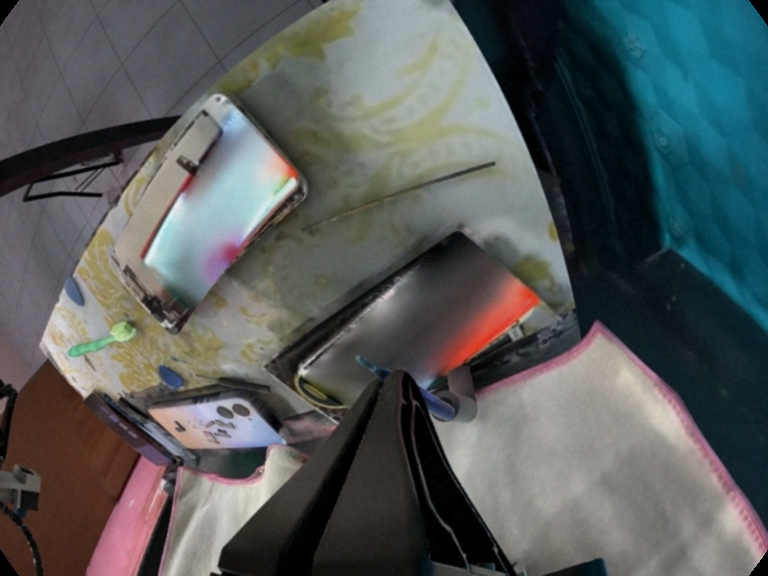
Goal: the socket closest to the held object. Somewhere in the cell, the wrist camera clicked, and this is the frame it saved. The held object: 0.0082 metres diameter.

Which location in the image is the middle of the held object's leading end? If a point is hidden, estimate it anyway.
[447, 412]

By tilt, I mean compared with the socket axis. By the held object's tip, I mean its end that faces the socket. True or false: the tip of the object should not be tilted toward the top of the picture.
False

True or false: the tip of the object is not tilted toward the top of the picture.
True

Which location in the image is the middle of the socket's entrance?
[444, 406]

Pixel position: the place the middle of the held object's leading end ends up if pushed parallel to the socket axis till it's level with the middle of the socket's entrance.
[448, 413]

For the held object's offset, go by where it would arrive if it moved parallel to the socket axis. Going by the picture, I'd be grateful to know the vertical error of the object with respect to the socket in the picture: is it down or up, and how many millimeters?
Down, 3.2 mm

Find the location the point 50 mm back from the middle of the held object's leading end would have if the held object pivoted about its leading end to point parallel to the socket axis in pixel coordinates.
[404, 405]

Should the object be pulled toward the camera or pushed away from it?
pushed

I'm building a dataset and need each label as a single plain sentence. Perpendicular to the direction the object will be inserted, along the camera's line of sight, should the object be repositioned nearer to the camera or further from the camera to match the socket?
It should be repositioned further from the camera.

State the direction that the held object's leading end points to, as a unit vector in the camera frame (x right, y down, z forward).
[0.45, 0.50, 0.74]
